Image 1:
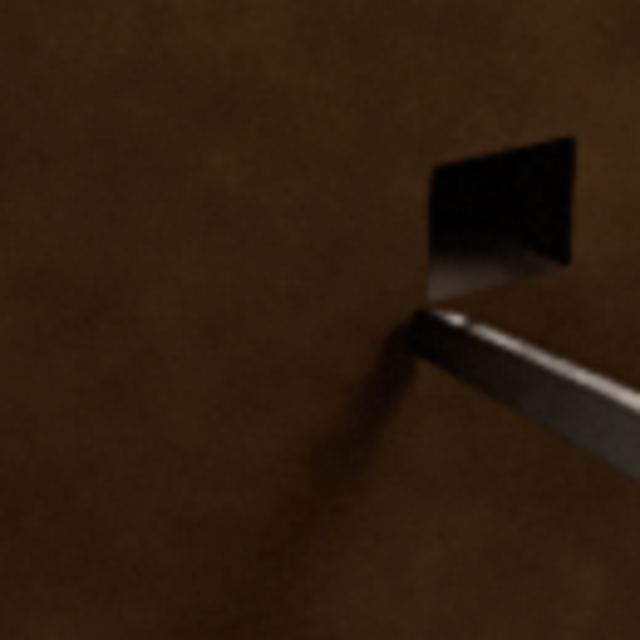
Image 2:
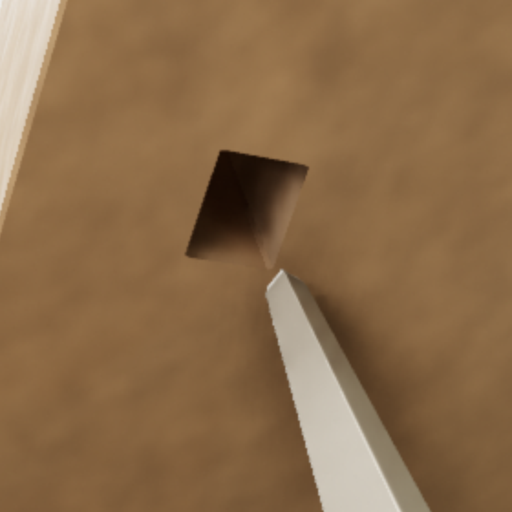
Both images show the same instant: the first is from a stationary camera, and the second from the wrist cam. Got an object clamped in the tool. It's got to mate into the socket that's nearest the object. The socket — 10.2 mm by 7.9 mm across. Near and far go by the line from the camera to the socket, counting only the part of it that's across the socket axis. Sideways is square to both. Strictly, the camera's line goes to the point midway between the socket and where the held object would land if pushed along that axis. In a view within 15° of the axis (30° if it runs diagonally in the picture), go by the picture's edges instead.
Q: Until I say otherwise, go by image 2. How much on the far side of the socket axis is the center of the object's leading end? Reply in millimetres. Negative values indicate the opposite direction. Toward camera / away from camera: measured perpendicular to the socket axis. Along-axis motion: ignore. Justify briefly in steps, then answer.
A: Image 2: leading end at (283, 283), socket at (247, 211)
Image 1: leading end at (423, 327), socket at (502, 218)
Let g be the gap along the axis, d the offset away from image 2's camera, and s the offset to the right in image 2
s ≈ 0.7 mm
In image 2 it looks 6.8 mm out along the axis: 0.54 g + 0.84 d - 0.01 s = 6.8
In image 1 it looks -1.5 mm out along the axis: 0.69 g - 0.3 d + 0.66 s = -1.5
Solving: g = 0.5 mm, d = 7.8 mm
Answer: 7.8
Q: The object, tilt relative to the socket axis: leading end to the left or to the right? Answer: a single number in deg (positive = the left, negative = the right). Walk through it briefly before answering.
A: Leading end at (283, 283)
20 mm back along its center line: (345, 437)
If it were straight, that would be at (345, 440)
The difference has a component of 1.4 px to the right
At about 14.23 px/mm, that's 1.4 / 14.23 = 0.1 mm
Its tail end leans asin(0.1 / 20) = 0° that way
Answer: 0
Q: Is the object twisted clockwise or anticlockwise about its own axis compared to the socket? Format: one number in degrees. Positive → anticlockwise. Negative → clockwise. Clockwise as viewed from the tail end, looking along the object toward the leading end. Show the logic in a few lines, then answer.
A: Across its leading end, its midline runs from (273, 294) to (293, 271)
Matched to the socket, that would run from (278, 296) to (288, 269)
So it's rolled about 21° clockwise
Answer: -21
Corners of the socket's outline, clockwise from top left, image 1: (430, 167), (575, 135), (570, 267), (427, 303)
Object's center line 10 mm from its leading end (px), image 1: (541, 386)
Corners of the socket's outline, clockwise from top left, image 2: (220, 149), (309, 165), (272, 270), (184, 256)
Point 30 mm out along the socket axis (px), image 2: (340, 458)
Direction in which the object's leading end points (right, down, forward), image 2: [-0.26, -0.34, 0.90]
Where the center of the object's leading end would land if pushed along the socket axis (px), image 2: (281, 279)
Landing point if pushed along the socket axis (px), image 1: (416, 324)
